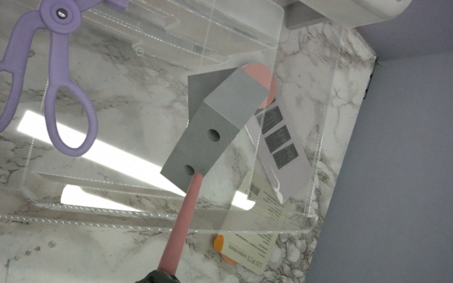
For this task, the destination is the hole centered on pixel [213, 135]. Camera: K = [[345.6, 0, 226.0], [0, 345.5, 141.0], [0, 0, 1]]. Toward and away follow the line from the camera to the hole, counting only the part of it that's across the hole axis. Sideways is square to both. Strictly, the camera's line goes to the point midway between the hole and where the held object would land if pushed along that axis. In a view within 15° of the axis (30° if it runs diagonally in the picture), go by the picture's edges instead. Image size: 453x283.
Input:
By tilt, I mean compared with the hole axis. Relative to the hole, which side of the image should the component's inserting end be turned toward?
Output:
Right

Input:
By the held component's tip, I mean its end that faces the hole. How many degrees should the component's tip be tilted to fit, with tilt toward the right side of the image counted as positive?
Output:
15°

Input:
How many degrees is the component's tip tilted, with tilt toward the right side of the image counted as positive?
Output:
-15°

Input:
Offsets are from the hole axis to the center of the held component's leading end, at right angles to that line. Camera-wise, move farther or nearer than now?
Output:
Nearer

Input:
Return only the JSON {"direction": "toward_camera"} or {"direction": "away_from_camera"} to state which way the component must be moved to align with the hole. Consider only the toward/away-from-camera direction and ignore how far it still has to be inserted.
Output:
{"direction": "toward_camera"}
